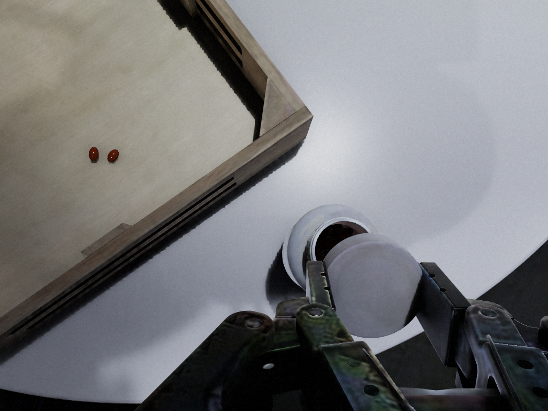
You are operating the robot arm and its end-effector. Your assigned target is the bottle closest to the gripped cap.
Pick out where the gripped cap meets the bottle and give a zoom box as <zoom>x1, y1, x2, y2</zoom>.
<zoom>250, 200, 450, 400</zoom>
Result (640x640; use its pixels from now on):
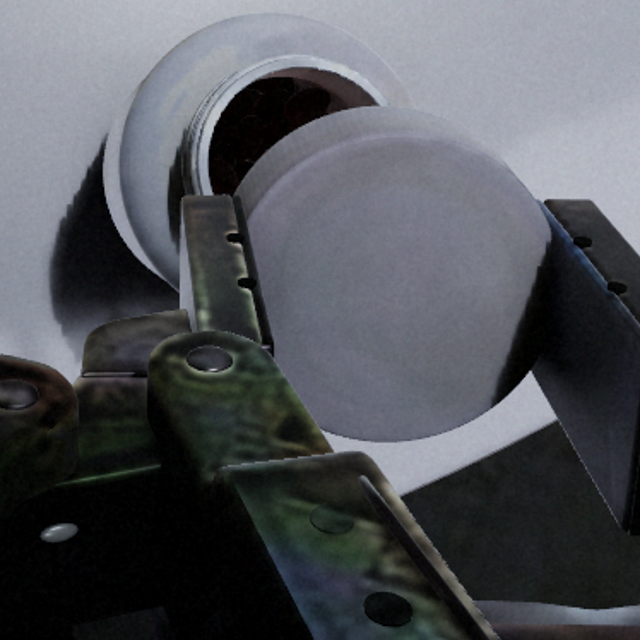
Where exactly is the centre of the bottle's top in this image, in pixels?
(304, 164)
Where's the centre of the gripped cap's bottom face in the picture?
(375, 257)
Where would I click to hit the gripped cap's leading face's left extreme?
(217, 255)
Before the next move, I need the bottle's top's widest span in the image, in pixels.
219
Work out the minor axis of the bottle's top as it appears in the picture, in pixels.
211
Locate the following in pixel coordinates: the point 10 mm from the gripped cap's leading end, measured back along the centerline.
(392, 290)
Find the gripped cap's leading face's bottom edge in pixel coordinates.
(368, 402)
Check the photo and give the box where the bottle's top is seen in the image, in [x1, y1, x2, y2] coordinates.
[198, 57, 409, 272]
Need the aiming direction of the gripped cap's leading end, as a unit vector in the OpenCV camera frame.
[0.01, -0.21, 0.98]
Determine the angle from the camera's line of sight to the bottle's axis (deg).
11.6
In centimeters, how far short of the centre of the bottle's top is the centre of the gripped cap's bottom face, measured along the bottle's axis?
Unclear from nearly end-on: roughly 3 to 5.3 cm. A look from the side would help.
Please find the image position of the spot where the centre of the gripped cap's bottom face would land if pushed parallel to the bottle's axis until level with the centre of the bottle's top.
(306, 243)
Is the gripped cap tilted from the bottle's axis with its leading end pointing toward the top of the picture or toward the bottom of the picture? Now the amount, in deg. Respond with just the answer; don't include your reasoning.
19.7° up
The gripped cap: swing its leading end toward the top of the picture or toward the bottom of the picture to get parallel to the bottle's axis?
Down
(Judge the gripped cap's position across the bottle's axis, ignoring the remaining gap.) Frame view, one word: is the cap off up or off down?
down
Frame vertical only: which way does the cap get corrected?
Toward the top
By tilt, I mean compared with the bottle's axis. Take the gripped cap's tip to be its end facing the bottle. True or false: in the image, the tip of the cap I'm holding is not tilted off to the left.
True
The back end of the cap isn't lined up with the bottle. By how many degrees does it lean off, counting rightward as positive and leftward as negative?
-2.5°
